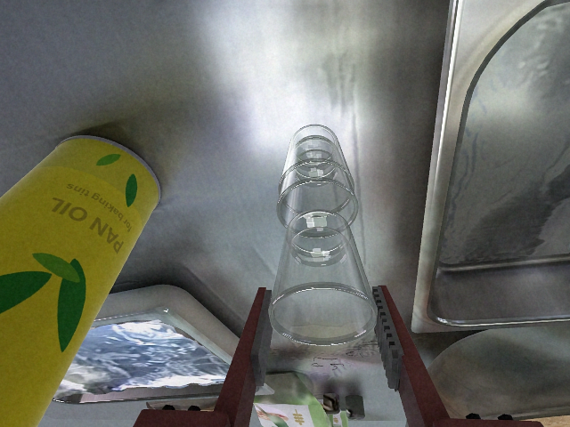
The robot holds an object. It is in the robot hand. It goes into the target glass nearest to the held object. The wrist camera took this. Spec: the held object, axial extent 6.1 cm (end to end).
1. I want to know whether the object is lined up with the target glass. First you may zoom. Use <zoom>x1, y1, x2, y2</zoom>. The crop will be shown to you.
<zoom>220, 160, 460, 400</zoom>
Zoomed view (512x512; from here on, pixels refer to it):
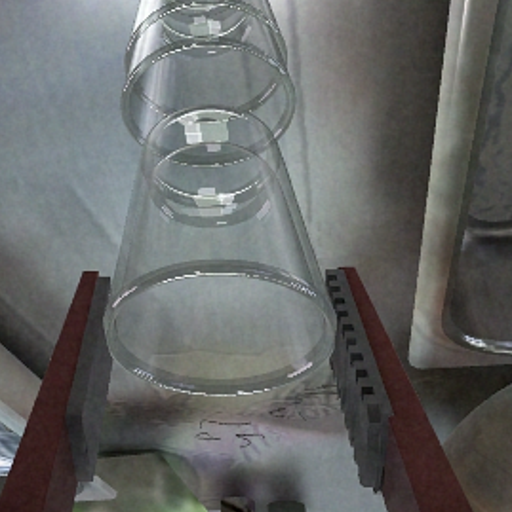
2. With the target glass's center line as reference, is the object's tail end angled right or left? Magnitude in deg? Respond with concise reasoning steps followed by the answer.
Leading end at (209, 154)
50 mm back along its center line: (217, 301)
If it were straight, that would be at (216, 310)
The difference has a component of 1.4 px right
At about 4.28 px/mm, that's 1.4 / 4.28 = 0.3 mm
Its tail end leans asin(0.3 / 50) = 0° that way
So: 0°
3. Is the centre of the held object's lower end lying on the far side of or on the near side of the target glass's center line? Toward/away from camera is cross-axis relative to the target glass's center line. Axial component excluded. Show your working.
Leading end at (209, 154), target glass at (207, 111)
Gap along the axis ≈ 10.1 mm
Pushed straight in, it lands at (208, 130)
Its miss has a component of 18.6 px to the far side
Scale that way ≈ 2.35 px/mm
Offset = 18.6 / 2.35 = 7.9 mm
So: Far side
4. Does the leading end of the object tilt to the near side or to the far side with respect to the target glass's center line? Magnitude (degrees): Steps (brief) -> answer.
Leading end at (209, 154)
50 mm back along its center line: (217, 301)
If it were straight, that would be at (216, 310)
The difference has a component of 8.4 px to the near side
At about 2.15 px/mm, that's 8.4 / 2.15 = 3.9 mm
Its tail end leans asin(3.9 / 50) = 4° that way, so its leading end points to the far side
So: Far side, 4°
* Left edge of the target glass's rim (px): (127, 115)
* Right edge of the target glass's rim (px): (289, 107)
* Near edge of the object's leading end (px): (206, 101)
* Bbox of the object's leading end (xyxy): [141, 101, 278, 200]
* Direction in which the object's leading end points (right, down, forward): [0.05, -0.64, 0.77]
